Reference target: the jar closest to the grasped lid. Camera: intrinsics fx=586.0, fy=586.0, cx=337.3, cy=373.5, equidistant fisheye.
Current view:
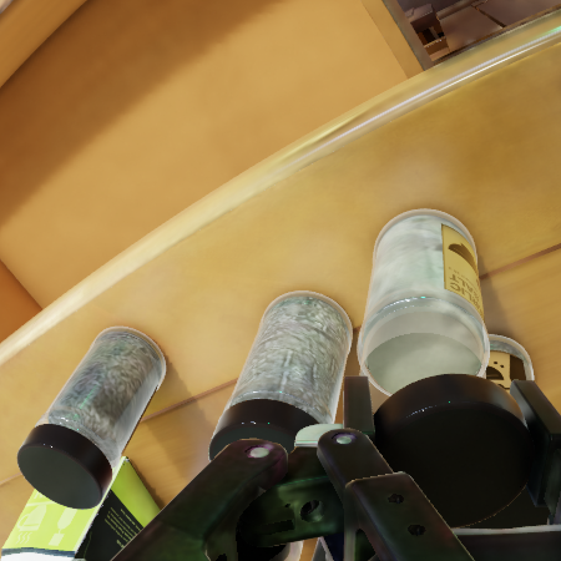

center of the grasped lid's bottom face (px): (445, 441)
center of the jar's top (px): (423, 359)
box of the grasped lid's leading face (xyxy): [365, 373, 524, 499]
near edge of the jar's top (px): (422, 311)
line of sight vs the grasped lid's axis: 40°
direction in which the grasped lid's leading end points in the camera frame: [0.00, -0.54, 0.84]
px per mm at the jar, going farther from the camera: 2.4
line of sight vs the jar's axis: 38°
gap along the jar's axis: 38 mm
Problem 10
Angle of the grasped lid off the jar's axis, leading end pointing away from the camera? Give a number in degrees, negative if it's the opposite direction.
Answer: +6
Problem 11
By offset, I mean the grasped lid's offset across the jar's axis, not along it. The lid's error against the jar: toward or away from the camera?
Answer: Toward
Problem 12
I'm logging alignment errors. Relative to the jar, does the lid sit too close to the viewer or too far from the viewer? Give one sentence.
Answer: It sits too close to the viewer.
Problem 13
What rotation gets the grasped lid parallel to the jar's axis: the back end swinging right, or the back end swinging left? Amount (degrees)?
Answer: 8° left
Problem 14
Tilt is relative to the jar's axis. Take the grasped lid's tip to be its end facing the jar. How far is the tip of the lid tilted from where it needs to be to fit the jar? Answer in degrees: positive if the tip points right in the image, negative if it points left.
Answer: -8°
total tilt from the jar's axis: 10°
